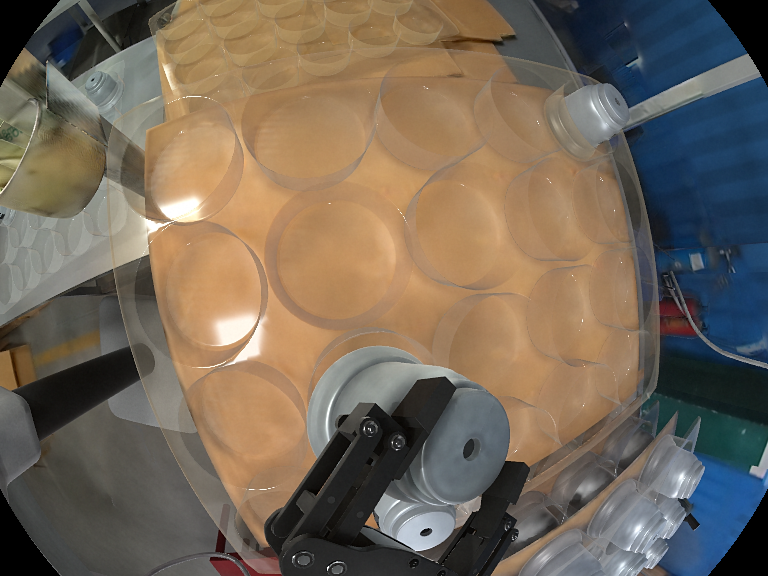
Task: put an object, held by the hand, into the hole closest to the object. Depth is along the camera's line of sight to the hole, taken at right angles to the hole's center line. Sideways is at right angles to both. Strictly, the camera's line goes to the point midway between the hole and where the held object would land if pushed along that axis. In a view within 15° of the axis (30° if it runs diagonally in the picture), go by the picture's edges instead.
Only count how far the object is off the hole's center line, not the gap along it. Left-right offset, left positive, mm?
5.1 mm

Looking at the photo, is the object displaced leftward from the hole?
Yes
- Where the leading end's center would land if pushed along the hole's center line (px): (371, 402)

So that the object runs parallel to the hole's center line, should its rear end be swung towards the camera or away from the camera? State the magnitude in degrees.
6° away

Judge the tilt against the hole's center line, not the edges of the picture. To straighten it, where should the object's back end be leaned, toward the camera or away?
It should be leaned away from the camera.
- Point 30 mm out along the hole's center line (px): (389, 419)
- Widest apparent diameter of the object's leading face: 142 px
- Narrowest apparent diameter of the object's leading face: 129 px
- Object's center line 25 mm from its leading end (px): (399, 426)

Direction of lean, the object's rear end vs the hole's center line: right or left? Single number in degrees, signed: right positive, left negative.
20
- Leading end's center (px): (379, 418)
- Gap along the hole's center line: 26.8 mm
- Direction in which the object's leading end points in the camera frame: [-0.46, 0.21, 0.86]
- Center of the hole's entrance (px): (379, 401)
